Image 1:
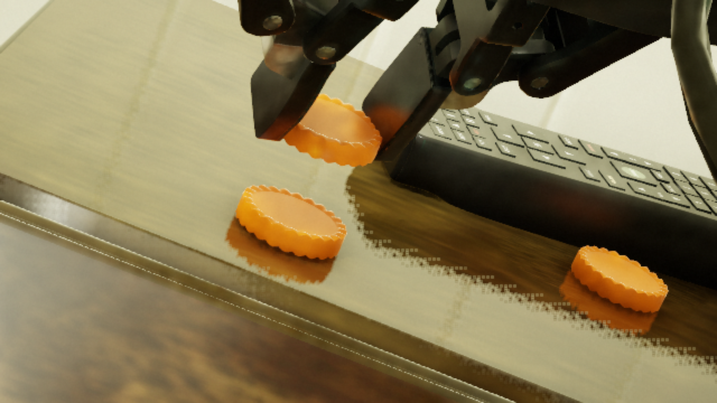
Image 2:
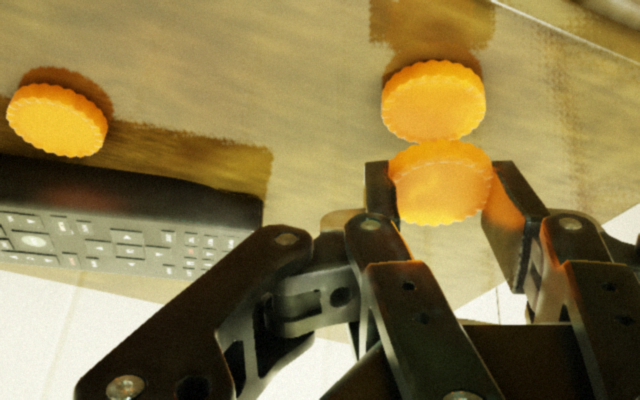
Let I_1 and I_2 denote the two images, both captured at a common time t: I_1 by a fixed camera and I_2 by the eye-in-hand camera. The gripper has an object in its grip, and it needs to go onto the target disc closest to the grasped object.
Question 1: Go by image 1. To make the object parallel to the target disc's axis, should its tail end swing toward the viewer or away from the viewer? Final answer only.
Away
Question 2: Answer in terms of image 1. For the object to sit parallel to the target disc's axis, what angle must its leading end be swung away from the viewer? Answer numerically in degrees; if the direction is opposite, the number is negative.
-5.8
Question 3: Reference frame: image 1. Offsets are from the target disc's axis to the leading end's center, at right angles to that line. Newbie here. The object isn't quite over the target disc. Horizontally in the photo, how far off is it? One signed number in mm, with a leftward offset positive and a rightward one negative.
+1.2 mm
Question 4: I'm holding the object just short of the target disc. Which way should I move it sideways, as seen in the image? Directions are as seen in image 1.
Right.
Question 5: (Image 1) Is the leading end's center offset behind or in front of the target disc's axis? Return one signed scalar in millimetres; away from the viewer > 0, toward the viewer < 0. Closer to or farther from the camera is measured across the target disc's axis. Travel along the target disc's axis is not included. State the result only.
1.4
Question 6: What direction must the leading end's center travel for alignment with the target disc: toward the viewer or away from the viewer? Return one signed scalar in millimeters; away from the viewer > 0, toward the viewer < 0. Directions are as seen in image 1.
-1.4
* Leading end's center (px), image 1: x=322, y=138
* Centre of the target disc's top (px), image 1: x=295, y=211
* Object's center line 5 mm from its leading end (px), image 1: x=328, y=122
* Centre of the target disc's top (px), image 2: x=433, y=113
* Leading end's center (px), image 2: x=436, y=176
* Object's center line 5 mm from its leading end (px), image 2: x=438, y=189
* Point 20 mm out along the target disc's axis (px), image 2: x=435, y=165
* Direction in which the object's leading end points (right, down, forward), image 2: [0.01, -0.79, 0.61]
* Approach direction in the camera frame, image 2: [0.07, -0.84, 0.54]
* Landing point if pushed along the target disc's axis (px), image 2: x=433, y=117
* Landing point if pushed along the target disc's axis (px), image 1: x=292, y=208
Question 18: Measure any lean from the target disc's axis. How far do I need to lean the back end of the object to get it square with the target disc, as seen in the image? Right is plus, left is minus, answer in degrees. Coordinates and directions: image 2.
-4.3°
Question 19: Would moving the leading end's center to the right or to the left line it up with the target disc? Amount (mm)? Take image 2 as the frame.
Left, 0.1 mm
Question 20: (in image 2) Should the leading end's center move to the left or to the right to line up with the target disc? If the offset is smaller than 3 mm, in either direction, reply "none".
none
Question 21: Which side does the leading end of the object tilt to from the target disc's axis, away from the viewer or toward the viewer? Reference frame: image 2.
Away
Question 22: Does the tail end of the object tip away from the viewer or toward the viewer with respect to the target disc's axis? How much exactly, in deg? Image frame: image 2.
Toward, 4.0°
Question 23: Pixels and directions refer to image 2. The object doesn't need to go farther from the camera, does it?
No, it doesn't.
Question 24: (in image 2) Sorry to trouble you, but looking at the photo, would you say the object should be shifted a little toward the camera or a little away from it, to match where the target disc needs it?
toward
